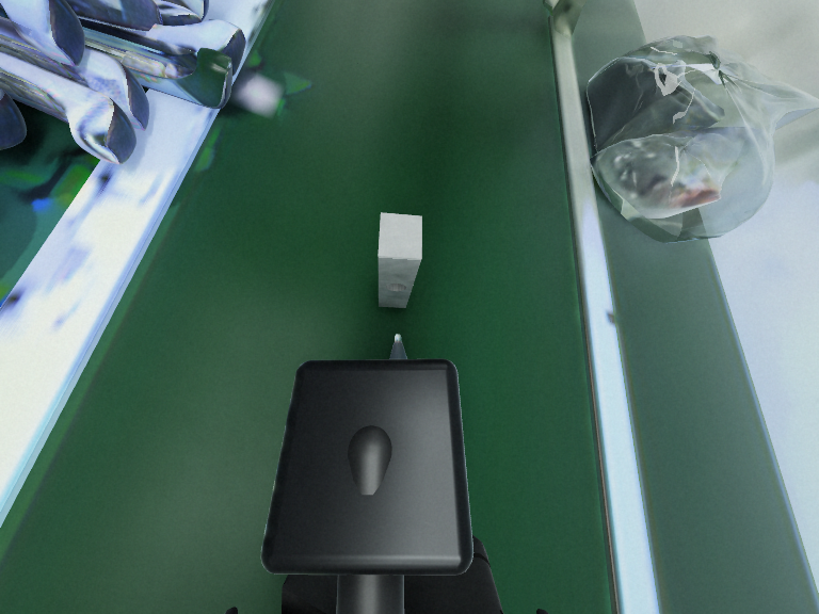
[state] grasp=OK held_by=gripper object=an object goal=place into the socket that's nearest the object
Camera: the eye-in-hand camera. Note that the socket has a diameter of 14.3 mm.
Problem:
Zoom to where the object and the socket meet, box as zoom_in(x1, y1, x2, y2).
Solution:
zoom_in(330, 280, 440, 390)
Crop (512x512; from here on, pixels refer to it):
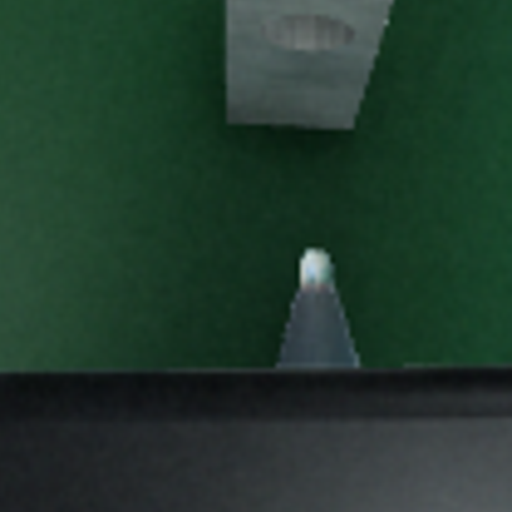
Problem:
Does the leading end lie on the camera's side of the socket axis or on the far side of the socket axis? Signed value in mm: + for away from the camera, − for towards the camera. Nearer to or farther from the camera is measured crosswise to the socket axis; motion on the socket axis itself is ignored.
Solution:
0
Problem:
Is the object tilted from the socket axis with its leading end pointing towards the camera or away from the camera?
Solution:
Towards
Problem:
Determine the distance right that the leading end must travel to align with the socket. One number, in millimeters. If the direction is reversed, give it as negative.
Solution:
-2
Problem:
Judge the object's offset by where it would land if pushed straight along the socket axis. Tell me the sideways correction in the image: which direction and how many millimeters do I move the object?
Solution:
Left, 2 mm
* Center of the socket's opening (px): x=307, y=33
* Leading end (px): x=315, y=251
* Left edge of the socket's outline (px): x=259, y=31
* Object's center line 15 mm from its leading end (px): x=317, y=360
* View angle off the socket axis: 68 degrees
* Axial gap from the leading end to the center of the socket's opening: 33 mm
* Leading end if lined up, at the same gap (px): x=299, y=251
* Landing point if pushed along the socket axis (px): x=322, y=32
